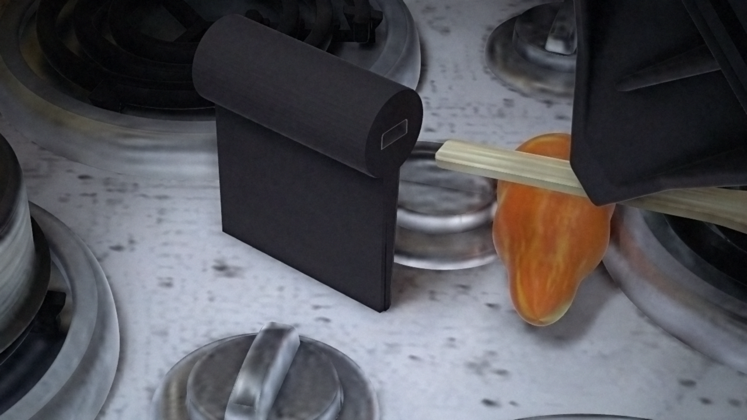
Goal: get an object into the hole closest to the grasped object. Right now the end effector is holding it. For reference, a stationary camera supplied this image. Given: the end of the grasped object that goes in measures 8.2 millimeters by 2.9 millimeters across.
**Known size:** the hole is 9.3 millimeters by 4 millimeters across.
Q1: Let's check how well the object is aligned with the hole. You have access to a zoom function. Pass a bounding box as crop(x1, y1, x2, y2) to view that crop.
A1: crop(320, 50, 550, 280)
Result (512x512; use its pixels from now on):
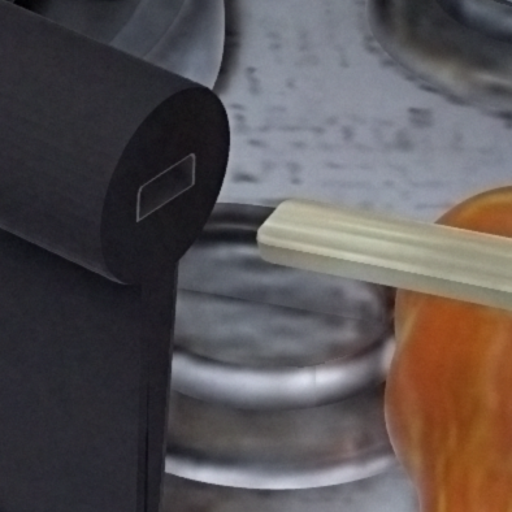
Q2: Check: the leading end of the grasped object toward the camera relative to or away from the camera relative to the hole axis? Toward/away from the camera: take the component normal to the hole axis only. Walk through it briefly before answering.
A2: Leading end at [272, 226], hole at [166, 186]
Gap along the axis ≈ 11.9 mm
Pushed straight in, it lands at [184, 186]
Its miss has a component of 16.3 px away from the camera
Scale that way ≈ 4.67 px/mm
Offset = 16.3 / 4.67 = 3.5 mm
=> away
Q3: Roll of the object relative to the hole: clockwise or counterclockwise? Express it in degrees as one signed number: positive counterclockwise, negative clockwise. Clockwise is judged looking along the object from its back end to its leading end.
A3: +10
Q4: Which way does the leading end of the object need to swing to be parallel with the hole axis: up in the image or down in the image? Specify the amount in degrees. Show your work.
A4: Leading end at [272, 226]
20 mm back along its center line: [435, 258]
If it were straight, that would be at [427, 295]
The difference has a component of 37.8 px up in the image
At about 9.66 px/mm, that's 37.8 / 9.66 = 3.9 mm
Its back end leans asin(3.9 / 20) = 11° that way, so its leading end points down in the image
=> 11° up
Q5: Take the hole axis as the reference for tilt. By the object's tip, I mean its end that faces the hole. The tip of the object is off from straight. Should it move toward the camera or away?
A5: toward
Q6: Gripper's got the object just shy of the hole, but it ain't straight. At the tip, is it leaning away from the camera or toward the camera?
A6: Away
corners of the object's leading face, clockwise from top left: [288, 194], [294, 215], [256, 259], [250, 237]
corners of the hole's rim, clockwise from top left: [140, 188], [193, 153], [192, 184], [138, 219]
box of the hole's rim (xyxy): [138, 153, 193, 219]
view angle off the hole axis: 60°
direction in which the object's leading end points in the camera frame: [-0.82, -0.18, 0.54]
